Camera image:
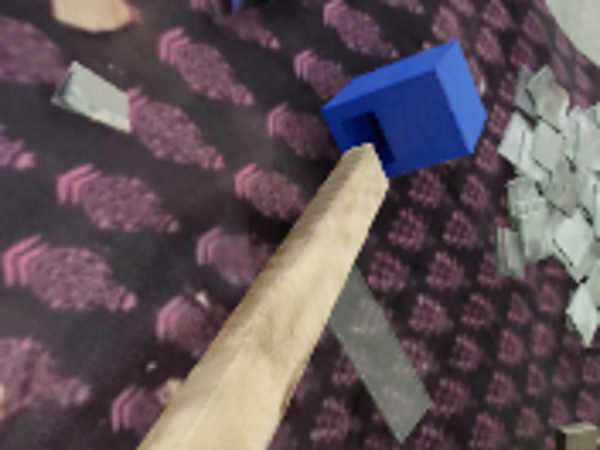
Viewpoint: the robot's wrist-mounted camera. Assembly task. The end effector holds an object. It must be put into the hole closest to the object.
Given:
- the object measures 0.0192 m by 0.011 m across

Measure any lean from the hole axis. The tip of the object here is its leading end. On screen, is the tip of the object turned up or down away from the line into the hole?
down

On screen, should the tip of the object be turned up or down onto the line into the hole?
up

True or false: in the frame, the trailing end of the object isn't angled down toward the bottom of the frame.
True

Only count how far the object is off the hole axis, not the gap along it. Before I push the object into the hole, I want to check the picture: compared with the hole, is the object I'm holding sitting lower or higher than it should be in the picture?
lower

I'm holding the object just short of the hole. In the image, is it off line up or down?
down

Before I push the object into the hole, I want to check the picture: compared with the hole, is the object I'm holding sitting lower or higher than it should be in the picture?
lower

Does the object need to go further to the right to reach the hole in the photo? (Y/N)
N

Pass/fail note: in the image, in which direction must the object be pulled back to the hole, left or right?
Left

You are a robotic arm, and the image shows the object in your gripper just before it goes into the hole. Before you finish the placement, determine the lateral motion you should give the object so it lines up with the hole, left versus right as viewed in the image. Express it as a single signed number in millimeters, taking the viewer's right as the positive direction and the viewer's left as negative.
-5.8 mm

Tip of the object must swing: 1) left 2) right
2
